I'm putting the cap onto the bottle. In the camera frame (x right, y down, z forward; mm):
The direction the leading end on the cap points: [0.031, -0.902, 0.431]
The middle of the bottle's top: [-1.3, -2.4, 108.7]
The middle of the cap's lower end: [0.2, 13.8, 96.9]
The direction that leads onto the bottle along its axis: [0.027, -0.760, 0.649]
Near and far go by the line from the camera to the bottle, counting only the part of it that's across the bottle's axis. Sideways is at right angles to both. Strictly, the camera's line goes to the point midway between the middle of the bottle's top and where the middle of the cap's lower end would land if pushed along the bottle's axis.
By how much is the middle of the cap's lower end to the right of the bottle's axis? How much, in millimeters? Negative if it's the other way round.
2.1

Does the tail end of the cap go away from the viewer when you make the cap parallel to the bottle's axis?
no

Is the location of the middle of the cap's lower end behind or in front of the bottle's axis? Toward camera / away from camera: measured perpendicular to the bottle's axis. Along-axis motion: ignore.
behind
